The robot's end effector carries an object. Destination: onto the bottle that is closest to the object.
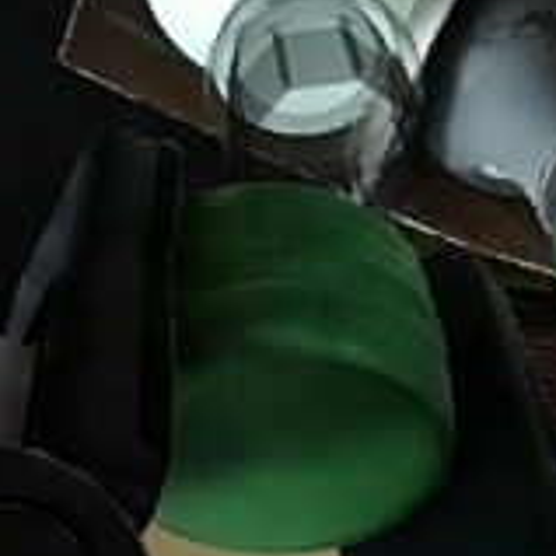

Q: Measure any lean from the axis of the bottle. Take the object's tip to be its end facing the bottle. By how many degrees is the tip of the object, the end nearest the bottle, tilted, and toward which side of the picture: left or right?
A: 3° to the right
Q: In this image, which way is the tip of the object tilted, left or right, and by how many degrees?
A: Right, 3 degrees
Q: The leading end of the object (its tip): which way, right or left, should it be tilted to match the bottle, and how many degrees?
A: Left, 3°
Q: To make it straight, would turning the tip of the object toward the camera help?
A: No
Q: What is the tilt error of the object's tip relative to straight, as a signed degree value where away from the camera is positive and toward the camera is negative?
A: -4°
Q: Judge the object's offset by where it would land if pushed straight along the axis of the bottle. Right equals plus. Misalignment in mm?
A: -8 mm
